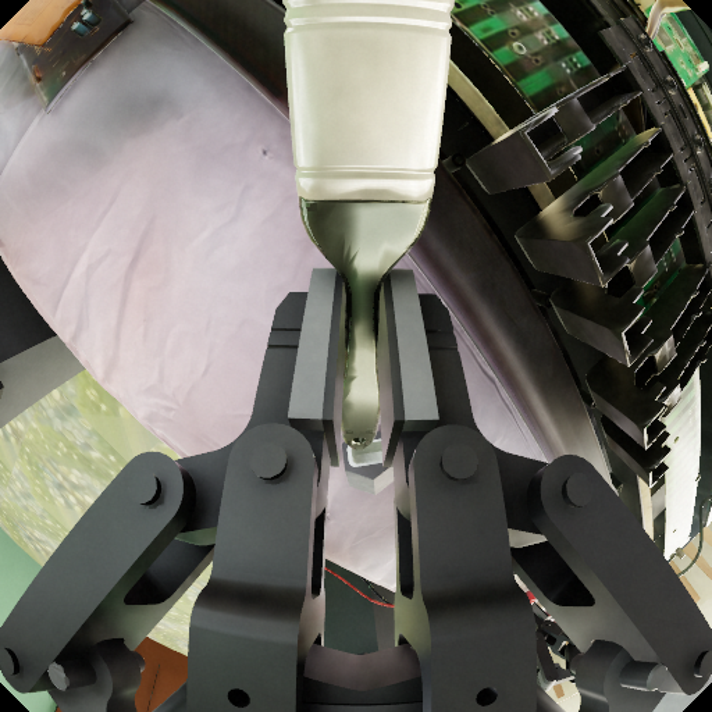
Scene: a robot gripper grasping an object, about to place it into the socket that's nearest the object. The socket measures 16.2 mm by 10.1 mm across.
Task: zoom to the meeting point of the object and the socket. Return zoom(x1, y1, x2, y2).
zoom(290, 380, 430, 520)
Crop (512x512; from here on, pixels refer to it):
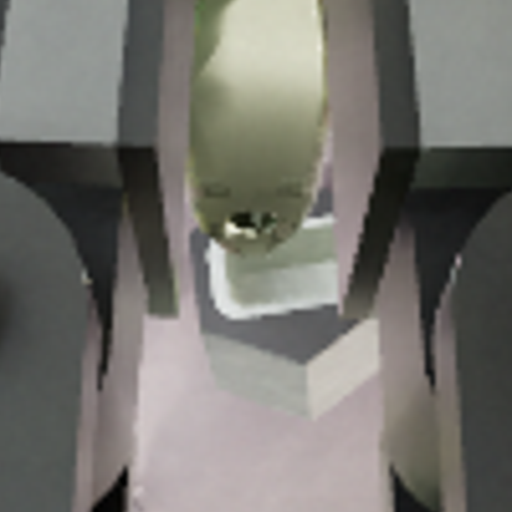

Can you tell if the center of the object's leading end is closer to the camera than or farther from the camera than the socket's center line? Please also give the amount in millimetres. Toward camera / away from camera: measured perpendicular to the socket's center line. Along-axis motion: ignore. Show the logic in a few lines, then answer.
Leading end at (250, 233), socket at (288, 265)
Gap along the axis ≈ 16.0 mm
Pushed straight in, it lands at (259, 289)
Its miss has a component of 19.9 px closer to the camera
Scale that way ≈ 7.05 px/mm
Offset = 19.9 / 7.05 = 2.8 mm
Final answer: 2.8 mm closer

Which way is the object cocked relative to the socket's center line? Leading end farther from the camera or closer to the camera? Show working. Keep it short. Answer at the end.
Leading end at (250, 233)
30 mm back along its center line: (253, 108)
If it were straight, that would be at (227, 92)
The difference has a component of 18.8 px closer to the camera
At about 8.84 px/mm, that's 18.8 / 8.84 = 2.1 mm
Its tail end leans asin(2.1 / 30) = 4° that way, so its leading end points farther from the camera
Final answer: farther

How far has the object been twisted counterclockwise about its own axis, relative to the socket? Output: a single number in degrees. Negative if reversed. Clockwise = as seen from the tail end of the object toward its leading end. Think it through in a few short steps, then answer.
Across its leading end, its midline runs from (221, 234) to (278, 233)
Matched to the socket, that would run from (221, 237) to (278, 230)
So it's rolled about 7° clockwise
Final answer: -7
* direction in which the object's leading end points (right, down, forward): [0.00, 0.62, 0.79]
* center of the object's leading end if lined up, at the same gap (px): (282, 208)
